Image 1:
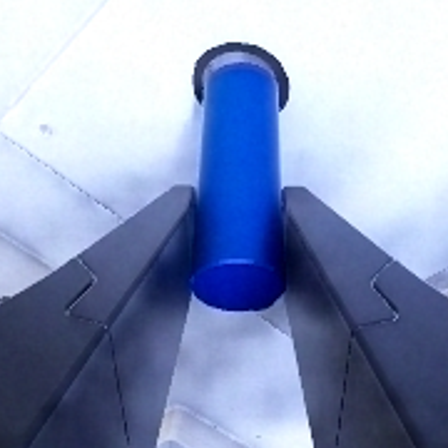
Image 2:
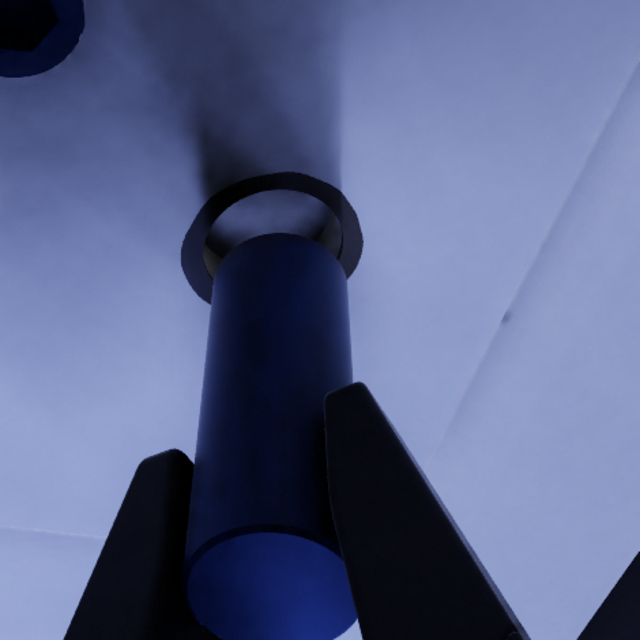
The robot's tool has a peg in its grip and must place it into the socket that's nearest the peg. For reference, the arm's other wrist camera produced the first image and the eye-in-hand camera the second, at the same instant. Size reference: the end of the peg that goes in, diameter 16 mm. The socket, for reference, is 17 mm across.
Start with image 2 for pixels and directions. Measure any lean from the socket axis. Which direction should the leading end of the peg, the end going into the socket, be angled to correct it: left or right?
left

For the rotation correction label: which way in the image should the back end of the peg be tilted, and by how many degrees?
Right, 9°

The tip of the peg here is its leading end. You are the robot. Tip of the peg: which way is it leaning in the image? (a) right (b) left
a

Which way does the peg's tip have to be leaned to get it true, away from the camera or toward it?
Toward

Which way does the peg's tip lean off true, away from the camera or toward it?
Away

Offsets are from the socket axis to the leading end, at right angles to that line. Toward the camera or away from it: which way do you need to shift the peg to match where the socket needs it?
Toward

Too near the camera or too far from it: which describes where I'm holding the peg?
Too far from it.

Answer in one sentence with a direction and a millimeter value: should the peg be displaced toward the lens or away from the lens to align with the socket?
It should be displaced 2.3 mm toward the lens.
